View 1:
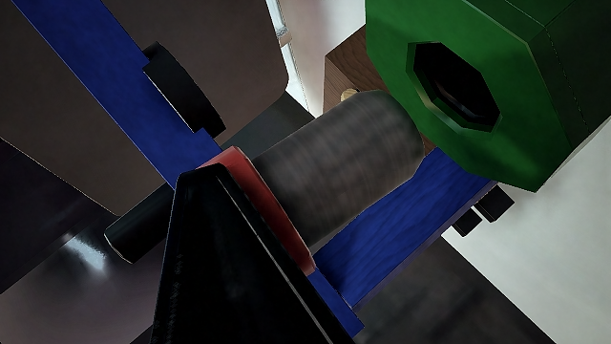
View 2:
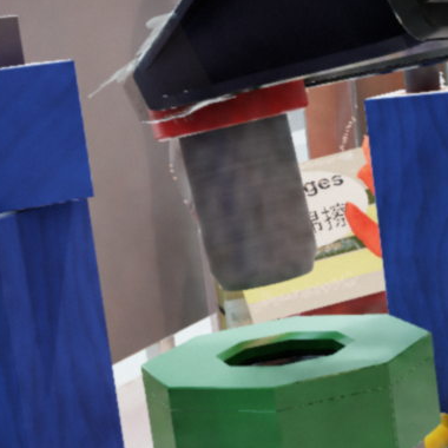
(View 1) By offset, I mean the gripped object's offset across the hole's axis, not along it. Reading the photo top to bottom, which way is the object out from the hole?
Toward the top
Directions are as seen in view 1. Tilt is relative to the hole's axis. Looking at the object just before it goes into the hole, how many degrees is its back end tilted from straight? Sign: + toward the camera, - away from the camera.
-2°
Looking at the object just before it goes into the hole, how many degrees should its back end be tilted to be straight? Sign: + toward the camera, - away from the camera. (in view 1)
+2°
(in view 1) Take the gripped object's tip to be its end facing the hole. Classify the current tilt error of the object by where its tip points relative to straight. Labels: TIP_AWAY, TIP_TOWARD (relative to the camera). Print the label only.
TIP_TOWARD
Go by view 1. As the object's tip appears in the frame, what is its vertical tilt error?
Tip tilted down
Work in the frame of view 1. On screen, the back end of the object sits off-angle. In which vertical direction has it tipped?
Up
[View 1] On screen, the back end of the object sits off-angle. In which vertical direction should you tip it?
Down
